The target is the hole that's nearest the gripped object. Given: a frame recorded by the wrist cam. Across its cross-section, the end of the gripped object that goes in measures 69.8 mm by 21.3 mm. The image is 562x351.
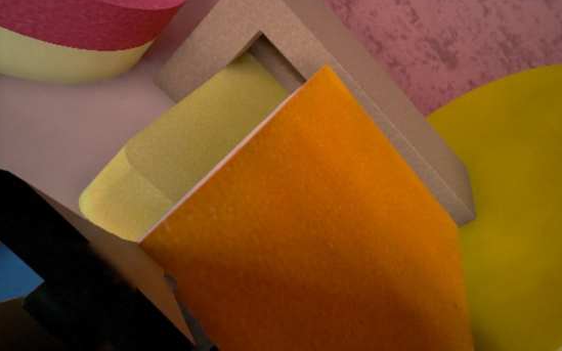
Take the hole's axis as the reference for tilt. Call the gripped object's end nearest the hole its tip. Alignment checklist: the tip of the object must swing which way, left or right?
left
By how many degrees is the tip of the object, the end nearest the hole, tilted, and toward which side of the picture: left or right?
3° to the right
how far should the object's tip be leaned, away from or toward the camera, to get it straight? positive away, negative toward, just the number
-6°
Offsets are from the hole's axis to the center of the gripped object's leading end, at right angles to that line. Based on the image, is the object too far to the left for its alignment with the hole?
No
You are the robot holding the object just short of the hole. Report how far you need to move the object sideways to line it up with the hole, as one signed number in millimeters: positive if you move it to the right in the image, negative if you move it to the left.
-26 mm
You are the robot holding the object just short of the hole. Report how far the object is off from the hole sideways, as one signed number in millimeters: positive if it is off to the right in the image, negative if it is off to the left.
+26 mm
